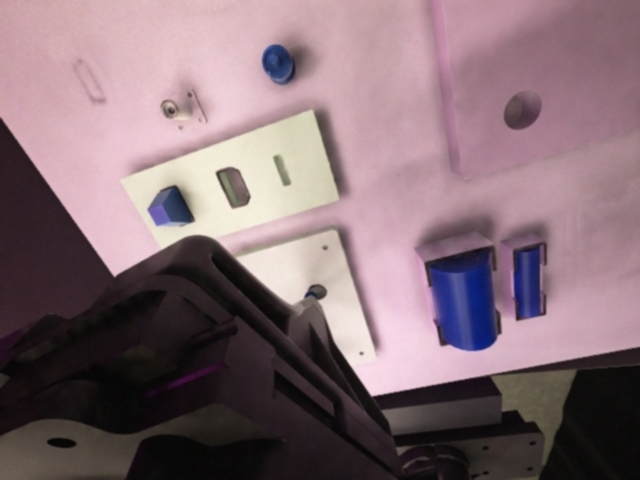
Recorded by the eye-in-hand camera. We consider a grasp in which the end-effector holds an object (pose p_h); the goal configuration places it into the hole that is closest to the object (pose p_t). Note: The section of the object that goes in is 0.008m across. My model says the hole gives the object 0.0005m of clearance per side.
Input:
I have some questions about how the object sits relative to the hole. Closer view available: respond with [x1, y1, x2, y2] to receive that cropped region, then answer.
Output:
[240, 240, 340, 340]
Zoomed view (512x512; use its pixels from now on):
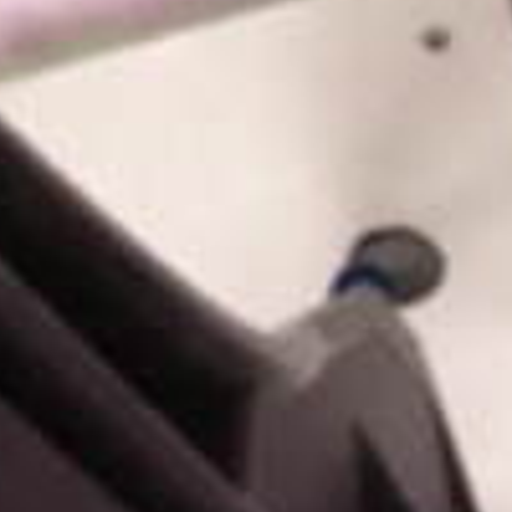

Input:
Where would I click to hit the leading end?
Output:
(362,290)

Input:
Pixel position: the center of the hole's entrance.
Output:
(395,267)

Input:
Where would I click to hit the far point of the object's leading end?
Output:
(359,318)

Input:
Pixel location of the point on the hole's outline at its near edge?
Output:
(398,237)

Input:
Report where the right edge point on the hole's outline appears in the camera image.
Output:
(430,270)

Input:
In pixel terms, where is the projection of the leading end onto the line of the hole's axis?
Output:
(395,275)

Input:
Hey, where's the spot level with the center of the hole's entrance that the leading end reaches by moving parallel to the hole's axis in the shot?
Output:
(363,282)

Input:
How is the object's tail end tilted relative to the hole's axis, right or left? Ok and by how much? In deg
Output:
Unclear from this view: somewhere between 31° left and 3° right. I'd look again from closer, or from another side.

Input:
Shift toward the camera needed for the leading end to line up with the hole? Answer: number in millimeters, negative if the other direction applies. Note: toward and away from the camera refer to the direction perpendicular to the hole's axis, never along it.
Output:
3

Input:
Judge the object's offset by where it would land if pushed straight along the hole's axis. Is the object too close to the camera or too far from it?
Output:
Too far

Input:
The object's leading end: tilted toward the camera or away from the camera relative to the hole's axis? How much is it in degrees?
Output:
Can't tell exactly from this view: probably between 9° toward and 25° away. I'd look again from closer, or from another side.
